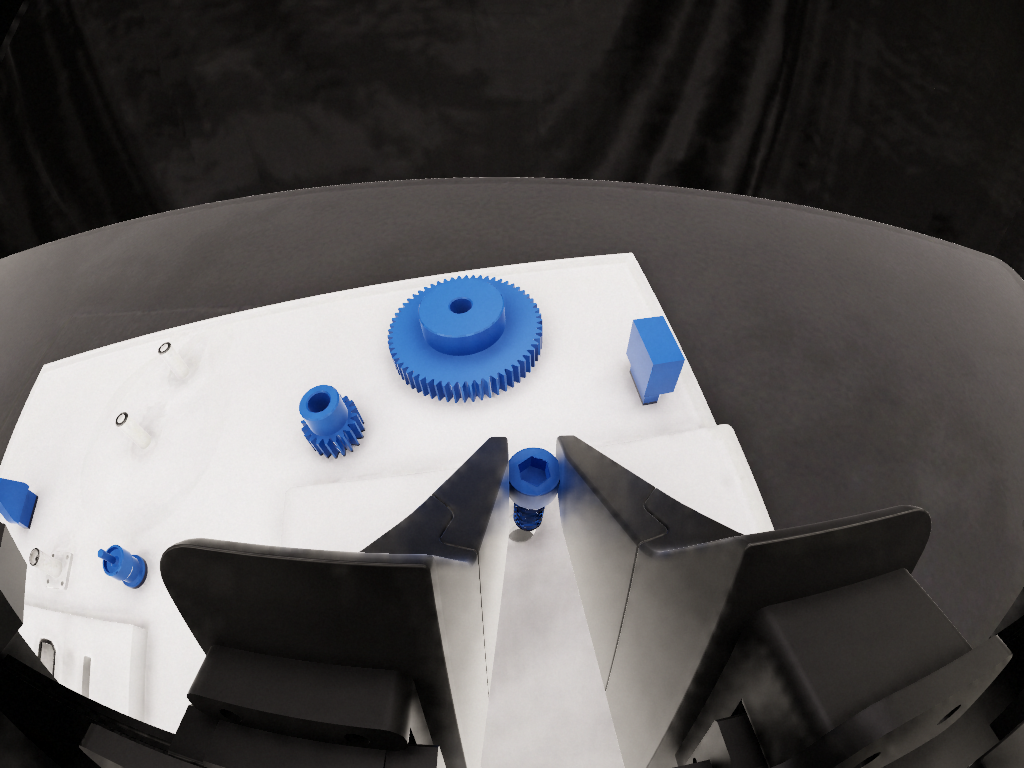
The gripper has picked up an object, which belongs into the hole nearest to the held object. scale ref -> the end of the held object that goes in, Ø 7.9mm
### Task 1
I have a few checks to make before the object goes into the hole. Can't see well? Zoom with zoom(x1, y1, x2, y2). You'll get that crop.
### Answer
zoom(460, 440, 570, 550)
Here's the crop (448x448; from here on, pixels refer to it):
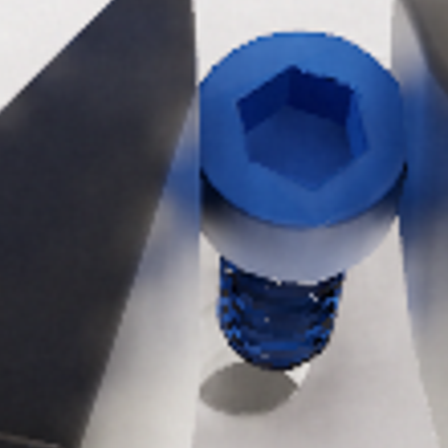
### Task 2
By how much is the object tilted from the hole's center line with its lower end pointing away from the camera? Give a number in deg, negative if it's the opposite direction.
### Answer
0
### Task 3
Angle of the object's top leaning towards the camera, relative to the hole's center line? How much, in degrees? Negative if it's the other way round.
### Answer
0
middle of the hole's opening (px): [243, 354]
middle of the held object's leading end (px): [276, 316]
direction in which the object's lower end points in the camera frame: [-0.02, 0.62, 0.78]
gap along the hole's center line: 7.3 mm
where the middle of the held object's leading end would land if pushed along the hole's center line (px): [277, 353]
